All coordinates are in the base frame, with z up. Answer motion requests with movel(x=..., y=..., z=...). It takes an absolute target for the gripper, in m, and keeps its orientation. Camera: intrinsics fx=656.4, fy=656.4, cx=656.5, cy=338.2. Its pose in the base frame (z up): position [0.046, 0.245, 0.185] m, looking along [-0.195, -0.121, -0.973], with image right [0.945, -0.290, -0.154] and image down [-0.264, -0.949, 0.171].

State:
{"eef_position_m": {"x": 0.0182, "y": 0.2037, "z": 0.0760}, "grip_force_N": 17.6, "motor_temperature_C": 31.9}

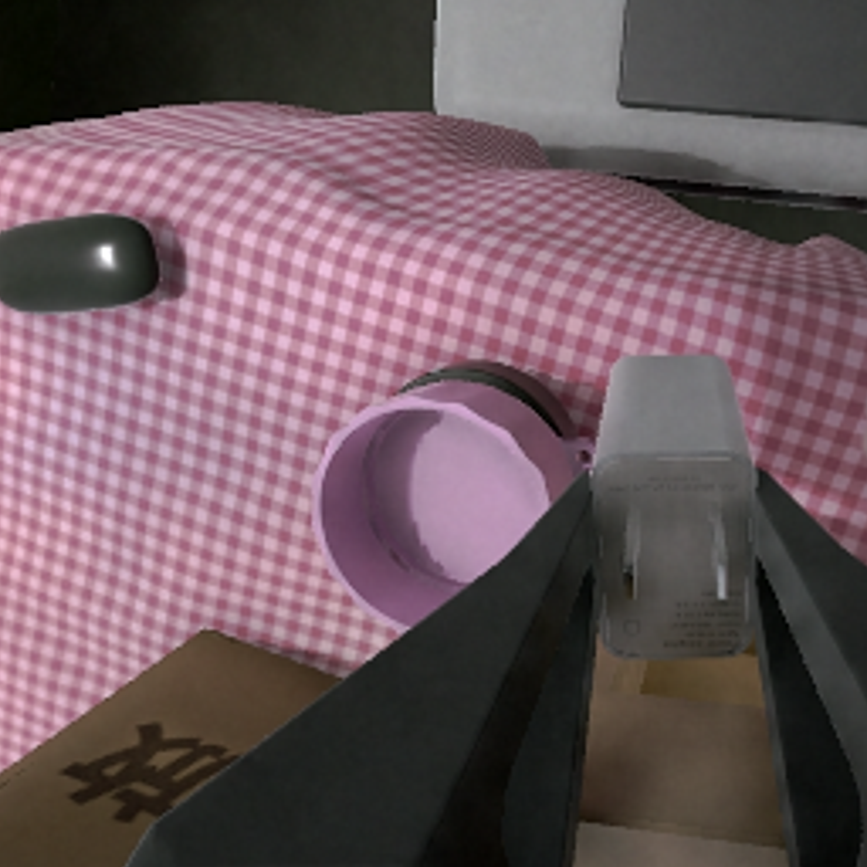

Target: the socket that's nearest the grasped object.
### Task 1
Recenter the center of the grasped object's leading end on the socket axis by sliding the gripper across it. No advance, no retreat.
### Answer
movel(x=0.0232, y=0.2022, z=0.0722)
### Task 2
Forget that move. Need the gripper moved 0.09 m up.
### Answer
movel(x=0.0182, y=0.2037, z=0.1660)
